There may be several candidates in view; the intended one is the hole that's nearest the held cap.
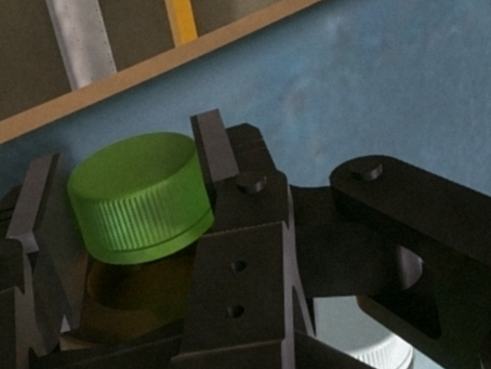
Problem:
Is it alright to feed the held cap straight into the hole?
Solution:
No. Shift the held cap 2 mm to the left and 7 mm toward the viewer. Then slide it straight in.
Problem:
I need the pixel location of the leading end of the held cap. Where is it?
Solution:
(152, 223)
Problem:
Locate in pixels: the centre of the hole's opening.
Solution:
(156, 262)
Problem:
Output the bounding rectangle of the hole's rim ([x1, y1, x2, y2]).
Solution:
[87, 222, 226, 310]
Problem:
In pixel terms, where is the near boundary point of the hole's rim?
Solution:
(168, 303)
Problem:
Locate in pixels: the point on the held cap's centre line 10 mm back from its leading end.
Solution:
(139, 184)
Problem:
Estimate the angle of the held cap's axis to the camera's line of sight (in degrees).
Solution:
61.7
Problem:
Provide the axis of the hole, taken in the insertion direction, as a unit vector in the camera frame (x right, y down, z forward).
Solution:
[0.25, 0.90, 0.35]
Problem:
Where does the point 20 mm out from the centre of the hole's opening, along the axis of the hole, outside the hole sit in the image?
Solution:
(130, 182)
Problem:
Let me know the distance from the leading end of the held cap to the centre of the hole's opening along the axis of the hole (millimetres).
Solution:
6
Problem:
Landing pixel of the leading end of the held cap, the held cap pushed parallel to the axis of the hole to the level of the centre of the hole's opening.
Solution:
(158, 244)
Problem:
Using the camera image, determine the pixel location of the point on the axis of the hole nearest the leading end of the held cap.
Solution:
(149, 240)
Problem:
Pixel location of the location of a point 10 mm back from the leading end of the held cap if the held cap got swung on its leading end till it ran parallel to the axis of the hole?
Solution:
(139, 184)
